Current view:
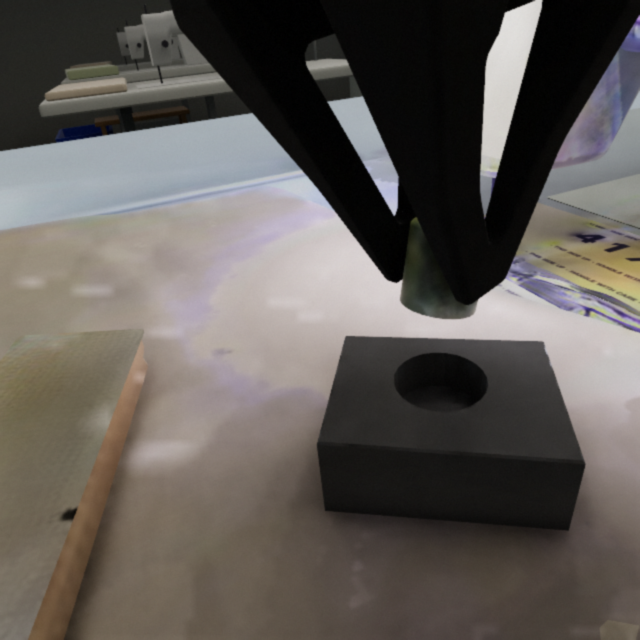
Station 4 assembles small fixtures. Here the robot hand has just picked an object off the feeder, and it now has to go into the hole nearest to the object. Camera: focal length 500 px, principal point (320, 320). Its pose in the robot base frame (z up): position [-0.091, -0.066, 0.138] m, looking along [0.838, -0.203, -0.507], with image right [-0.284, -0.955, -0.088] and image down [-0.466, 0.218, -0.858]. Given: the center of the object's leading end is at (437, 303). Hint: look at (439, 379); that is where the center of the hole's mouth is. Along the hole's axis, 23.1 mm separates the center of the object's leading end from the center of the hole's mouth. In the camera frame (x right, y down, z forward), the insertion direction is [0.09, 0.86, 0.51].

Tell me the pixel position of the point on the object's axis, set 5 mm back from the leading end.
(440, 285)
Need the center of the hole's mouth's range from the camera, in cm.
14.4 cm
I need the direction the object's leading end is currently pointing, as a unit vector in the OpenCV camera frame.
[-0.08, 0.91, 0.40]
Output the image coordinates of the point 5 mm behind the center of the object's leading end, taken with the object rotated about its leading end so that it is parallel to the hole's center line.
(437, 286)
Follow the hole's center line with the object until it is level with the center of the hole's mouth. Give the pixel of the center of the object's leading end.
(434, 375)
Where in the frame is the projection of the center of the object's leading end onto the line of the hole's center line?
(442, 307)
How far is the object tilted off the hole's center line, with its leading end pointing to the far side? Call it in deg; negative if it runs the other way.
-9
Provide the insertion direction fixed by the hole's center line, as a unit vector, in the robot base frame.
[0.00, 0.00, -1.00]
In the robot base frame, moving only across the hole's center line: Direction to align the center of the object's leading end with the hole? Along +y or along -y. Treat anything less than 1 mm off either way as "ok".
ok
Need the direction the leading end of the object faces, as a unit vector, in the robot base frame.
[-0.07, 0.20, -0.98]
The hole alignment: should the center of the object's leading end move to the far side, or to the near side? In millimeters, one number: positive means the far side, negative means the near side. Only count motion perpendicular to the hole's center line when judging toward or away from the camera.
-1.9
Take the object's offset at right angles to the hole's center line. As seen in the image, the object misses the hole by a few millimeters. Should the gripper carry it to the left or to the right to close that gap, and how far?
To the right, 1.5 mm
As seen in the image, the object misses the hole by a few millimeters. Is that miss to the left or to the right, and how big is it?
To the left, 1.5 mm
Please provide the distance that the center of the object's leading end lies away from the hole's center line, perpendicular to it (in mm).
2.4
